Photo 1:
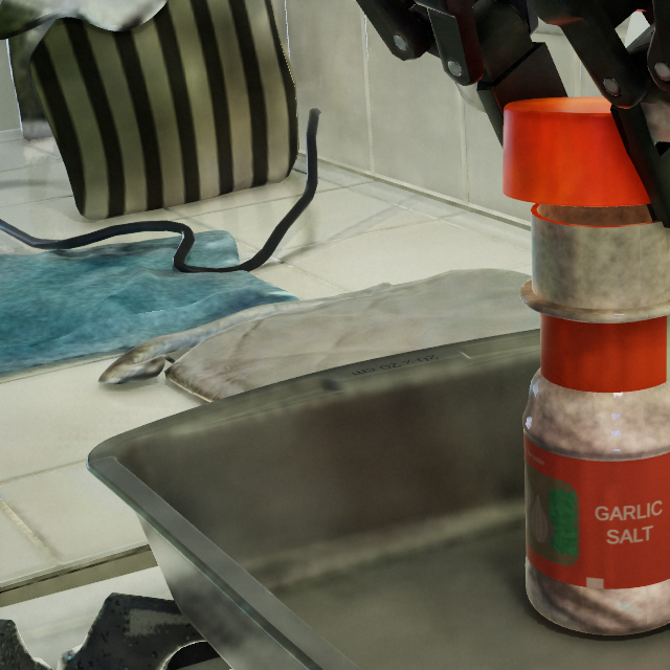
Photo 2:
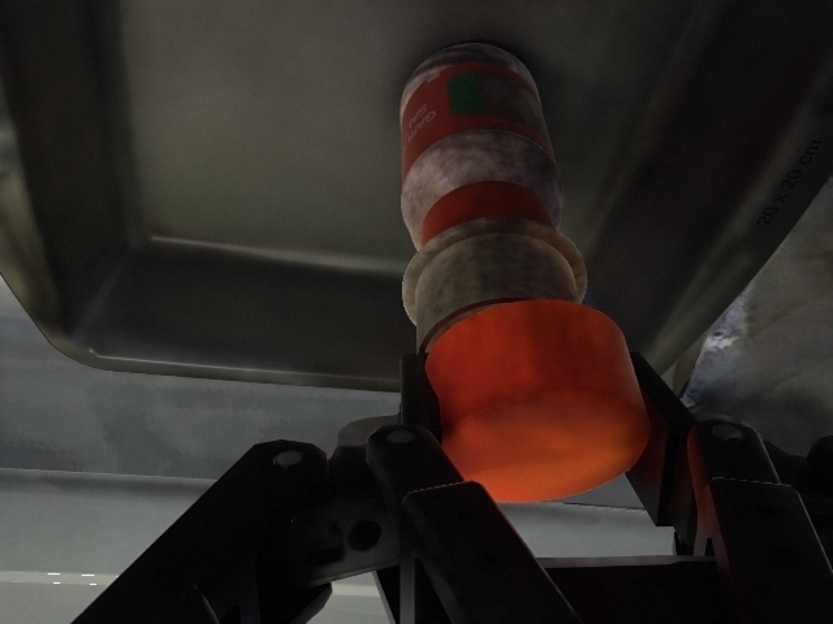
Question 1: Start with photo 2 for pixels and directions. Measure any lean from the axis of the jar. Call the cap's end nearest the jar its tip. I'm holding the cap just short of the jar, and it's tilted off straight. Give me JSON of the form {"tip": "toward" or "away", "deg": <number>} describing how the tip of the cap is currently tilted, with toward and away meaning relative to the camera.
{"tip": "toward", "deg": 5.7}

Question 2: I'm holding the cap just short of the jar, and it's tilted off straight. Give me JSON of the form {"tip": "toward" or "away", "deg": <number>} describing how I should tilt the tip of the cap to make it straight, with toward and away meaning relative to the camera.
{"tip": "away", "deg": 5.7}

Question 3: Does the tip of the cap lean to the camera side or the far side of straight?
It leans to the camera side, by 5.7°.

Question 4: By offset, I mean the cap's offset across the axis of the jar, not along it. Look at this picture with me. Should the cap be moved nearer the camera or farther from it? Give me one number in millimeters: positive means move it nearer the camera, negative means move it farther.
-1.7 mm

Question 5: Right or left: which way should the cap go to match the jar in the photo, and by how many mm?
Left, 4.3 mm

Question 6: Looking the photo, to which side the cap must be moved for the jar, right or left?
Left
